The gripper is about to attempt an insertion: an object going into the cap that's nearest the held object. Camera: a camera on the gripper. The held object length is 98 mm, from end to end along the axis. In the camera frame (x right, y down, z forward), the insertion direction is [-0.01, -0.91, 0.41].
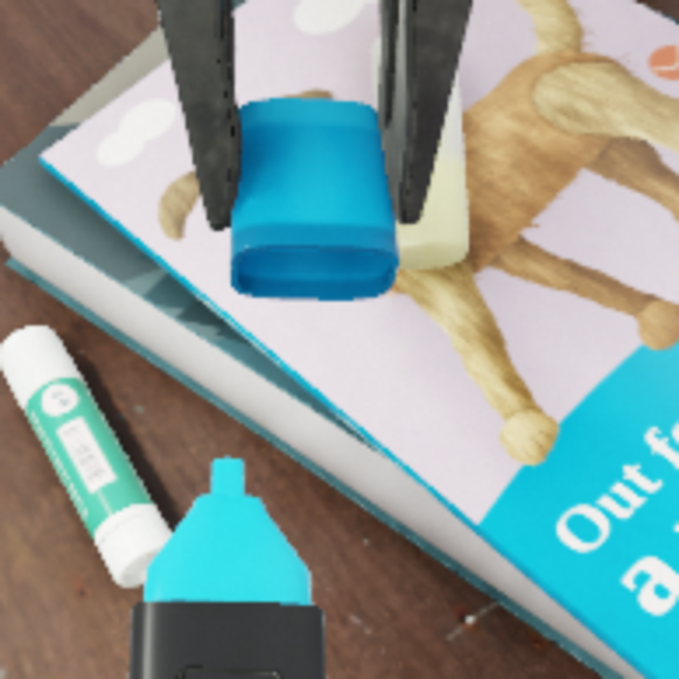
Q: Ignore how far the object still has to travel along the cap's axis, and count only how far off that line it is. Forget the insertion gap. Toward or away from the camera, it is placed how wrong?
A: Too far away from the camera

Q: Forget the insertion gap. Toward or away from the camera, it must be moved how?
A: Toward the camera

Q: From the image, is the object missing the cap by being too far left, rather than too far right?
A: Yes

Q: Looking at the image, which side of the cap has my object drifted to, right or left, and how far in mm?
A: Left, 14 mm

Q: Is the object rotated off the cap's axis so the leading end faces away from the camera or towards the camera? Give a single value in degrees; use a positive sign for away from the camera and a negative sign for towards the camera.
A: -1

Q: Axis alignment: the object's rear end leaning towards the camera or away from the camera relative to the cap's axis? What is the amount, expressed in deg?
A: 1 deg away
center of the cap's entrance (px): (313, 273)
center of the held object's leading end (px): (227, 457)
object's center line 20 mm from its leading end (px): (227, 581)
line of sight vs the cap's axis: 51 deg
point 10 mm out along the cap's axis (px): (316, 325)

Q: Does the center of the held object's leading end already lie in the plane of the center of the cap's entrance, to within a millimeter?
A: no
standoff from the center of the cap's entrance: 31 mm
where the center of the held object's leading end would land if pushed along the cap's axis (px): (226, 288)
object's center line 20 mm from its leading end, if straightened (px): (229, 580)
